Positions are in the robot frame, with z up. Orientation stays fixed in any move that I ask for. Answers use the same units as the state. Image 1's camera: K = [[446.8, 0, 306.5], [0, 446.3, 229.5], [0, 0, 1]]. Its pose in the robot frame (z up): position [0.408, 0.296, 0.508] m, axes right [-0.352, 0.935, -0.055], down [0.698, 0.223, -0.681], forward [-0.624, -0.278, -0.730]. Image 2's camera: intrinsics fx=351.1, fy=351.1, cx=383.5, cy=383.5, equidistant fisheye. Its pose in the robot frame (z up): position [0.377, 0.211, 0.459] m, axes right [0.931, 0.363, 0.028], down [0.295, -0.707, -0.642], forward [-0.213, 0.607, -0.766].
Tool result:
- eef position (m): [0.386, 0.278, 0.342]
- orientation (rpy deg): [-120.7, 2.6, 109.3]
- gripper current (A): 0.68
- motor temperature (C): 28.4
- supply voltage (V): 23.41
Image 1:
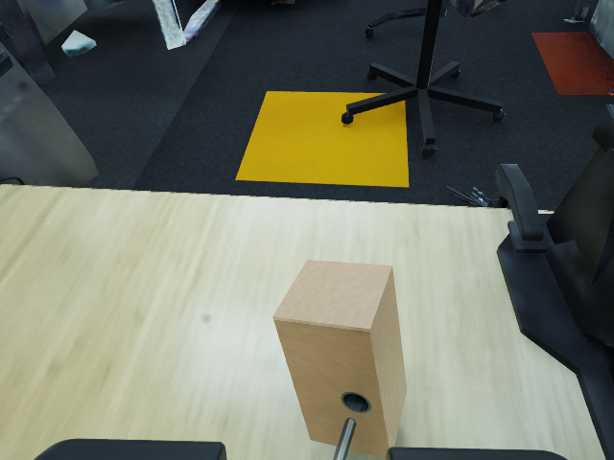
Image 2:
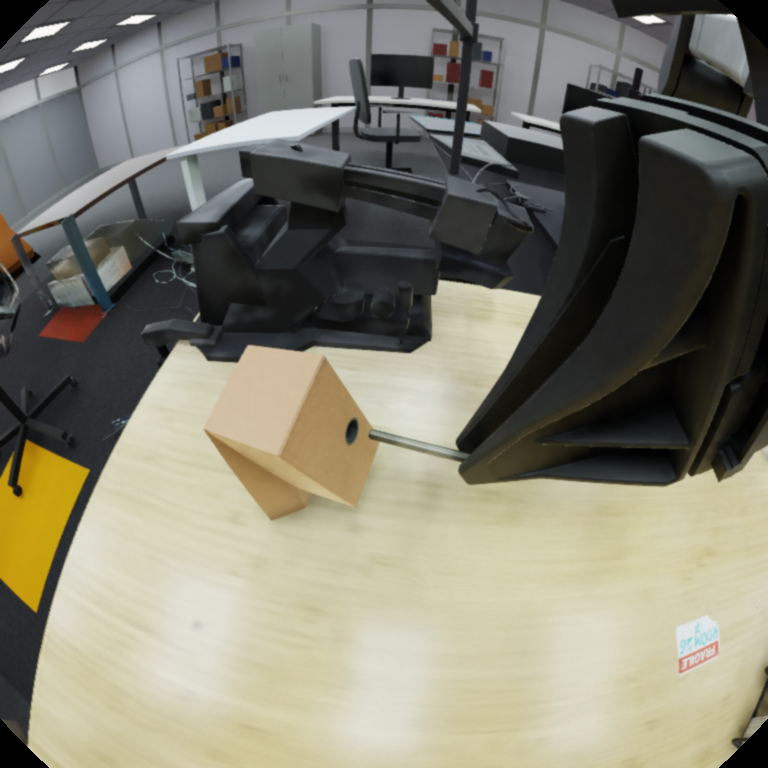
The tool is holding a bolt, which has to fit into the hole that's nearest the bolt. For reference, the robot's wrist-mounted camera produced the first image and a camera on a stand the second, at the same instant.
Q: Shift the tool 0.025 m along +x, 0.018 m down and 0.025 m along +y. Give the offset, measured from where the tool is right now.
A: [0.025, 0.025, -0.018]

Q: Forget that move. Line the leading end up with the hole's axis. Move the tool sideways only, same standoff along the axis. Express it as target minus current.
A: [0.000, -0.001, -0.001]

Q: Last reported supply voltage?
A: 23.41 V
